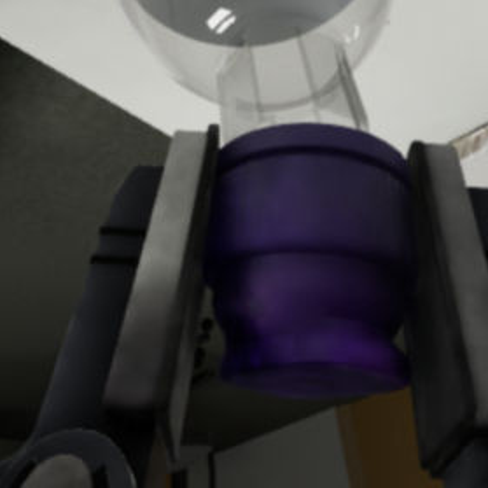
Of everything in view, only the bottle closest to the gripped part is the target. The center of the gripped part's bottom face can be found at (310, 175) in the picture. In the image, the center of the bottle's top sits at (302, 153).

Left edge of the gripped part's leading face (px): (213, 178)
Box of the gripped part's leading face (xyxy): [212, 120, 409, 216]
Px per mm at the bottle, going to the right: 5.7
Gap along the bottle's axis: 7 mm
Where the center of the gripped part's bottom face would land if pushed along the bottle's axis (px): (302, 141)
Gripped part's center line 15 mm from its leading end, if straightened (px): (331, 266)
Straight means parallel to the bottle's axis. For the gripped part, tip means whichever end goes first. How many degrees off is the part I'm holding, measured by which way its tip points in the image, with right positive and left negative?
13°
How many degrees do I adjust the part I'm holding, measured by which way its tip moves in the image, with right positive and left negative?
-13°
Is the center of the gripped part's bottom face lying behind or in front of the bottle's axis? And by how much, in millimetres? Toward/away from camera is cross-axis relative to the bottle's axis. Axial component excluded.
4 mm in front
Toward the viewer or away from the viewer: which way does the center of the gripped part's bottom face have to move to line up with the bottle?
Away
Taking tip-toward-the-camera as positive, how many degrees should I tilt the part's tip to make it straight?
-4 degrees
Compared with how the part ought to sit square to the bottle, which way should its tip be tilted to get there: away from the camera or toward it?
Away from the camera
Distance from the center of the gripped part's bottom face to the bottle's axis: 4 mm
